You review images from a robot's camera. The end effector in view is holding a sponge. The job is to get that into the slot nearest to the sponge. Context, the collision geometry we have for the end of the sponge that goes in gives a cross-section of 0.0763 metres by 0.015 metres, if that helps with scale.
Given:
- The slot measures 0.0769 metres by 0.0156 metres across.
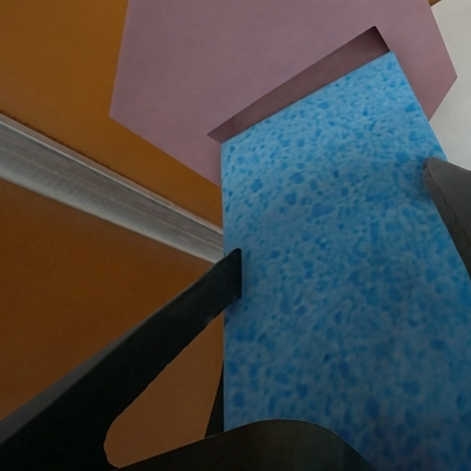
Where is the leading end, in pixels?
(309, 109)
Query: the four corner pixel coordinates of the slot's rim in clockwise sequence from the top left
(205, 132), (376, 24), (394, 57), (234, 154)
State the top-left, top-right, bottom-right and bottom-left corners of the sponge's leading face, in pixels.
(220, 141), (390, 47), (403, 75), (244, 160)
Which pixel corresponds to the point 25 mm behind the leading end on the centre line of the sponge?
(320, 157)
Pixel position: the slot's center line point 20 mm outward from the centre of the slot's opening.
(303, 131)
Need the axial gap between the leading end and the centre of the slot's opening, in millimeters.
2.1 mm
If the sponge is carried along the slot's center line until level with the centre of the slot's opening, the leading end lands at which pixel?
(309, 106)
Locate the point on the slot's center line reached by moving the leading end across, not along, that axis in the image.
(297, 99)
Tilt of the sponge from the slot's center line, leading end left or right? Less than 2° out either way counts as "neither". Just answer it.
neither
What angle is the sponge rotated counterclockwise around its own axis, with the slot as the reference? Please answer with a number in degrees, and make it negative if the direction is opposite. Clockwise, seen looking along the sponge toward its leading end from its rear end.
-2
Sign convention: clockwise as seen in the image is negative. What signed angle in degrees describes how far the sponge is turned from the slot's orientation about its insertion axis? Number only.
-2
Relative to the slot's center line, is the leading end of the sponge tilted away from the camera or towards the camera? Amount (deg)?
Towards, 3°
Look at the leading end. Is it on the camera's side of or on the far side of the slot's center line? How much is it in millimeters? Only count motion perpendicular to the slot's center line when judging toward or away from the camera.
Far side, 5.7 mm
